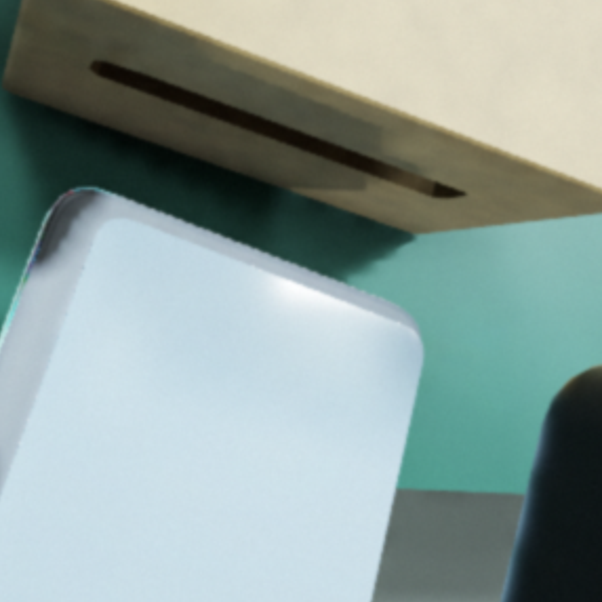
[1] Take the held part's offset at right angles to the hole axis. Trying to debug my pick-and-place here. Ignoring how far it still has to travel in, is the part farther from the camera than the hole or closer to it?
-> Closer

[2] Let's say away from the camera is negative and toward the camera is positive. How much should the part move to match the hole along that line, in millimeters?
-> -4.1 mm

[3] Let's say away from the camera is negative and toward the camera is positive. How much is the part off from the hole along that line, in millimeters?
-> +4.1 mm

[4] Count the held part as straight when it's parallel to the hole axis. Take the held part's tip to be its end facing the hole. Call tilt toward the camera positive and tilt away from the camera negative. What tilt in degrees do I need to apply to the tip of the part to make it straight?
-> +8°

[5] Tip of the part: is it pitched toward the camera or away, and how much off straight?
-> Away, 8°

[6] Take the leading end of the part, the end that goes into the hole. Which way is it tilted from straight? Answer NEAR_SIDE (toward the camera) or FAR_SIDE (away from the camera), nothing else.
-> FAR_SIDE
